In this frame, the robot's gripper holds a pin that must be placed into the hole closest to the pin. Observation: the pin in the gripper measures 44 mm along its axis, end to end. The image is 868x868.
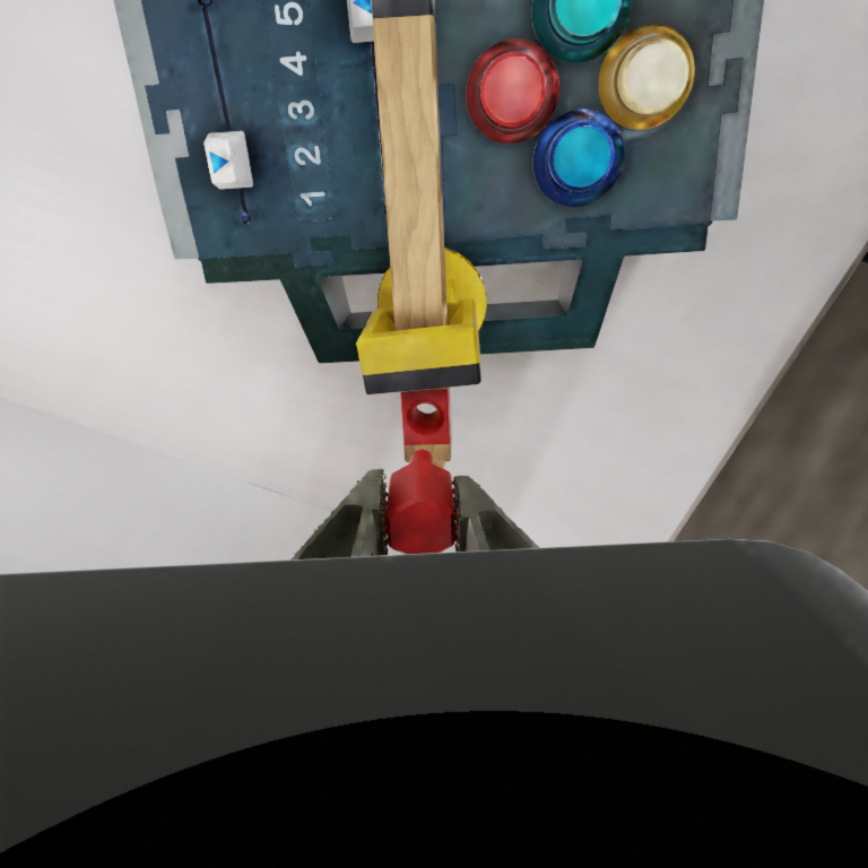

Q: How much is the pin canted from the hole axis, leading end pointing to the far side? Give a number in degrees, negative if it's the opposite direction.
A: +1

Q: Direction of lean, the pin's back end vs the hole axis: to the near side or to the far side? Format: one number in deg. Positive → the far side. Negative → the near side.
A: -1

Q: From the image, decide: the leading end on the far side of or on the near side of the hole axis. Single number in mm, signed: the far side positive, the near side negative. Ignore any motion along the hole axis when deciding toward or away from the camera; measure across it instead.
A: +3.1

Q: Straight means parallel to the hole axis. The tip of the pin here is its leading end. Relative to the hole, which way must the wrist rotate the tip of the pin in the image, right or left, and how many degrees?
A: Right, 3 degrees

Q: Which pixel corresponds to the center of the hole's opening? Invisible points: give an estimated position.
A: (425, 417)

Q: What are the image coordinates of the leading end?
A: (421, 452)

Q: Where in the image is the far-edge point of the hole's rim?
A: (422, 433)

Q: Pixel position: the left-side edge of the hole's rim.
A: (407, 415)

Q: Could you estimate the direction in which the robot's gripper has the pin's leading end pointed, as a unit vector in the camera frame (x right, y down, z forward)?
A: [-0.01, -0.41, 0.91]

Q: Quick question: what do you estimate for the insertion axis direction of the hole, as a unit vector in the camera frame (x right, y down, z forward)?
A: [0.05, -0.42, 0.90]

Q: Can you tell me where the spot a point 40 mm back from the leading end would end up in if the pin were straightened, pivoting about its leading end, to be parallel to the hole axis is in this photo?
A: (411, 524)
